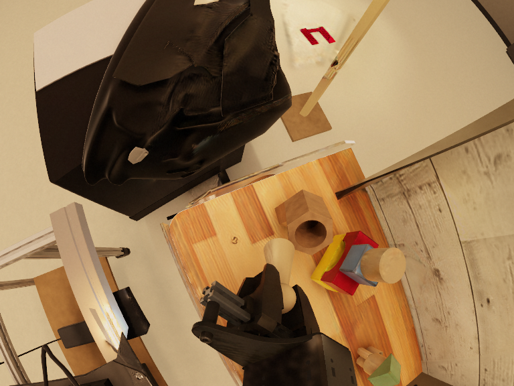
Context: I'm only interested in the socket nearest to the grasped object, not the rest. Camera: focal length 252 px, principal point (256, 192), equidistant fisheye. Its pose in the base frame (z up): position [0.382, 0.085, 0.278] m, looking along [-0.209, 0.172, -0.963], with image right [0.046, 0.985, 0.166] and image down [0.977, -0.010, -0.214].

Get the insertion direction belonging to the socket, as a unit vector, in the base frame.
[-0.54, 0.22, -0.81]

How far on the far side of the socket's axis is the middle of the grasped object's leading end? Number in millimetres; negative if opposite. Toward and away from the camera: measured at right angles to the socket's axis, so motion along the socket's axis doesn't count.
0.3

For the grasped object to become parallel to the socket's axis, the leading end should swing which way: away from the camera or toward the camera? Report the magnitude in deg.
away, 4.6 deg

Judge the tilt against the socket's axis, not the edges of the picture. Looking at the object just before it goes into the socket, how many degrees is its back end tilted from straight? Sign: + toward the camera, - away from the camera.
-4.6°

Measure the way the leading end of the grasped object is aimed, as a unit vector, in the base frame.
[-0.61, 0.22, -0.76]

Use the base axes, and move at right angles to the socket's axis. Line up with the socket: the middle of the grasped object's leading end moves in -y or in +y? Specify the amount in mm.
+y, 25.4 mm

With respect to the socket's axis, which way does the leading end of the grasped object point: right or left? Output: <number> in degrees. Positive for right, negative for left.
1.0

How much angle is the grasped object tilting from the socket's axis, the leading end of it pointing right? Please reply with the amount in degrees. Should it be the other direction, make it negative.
1.0
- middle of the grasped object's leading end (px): (279, 250)
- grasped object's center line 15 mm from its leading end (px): (279, 262)
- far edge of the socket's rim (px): (312, 247)
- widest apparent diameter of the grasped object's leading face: 31 px
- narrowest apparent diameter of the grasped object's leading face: 24 px
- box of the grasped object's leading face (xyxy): [263, 237, 294, 261]
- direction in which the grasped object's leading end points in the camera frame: [0.06, -0.43, 0.90]
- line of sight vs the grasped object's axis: 38.8 deg
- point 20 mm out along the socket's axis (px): (314, 247)
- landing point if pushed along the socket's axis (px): (278, 239)
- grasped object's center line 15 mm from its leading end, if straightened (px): (279, 261)
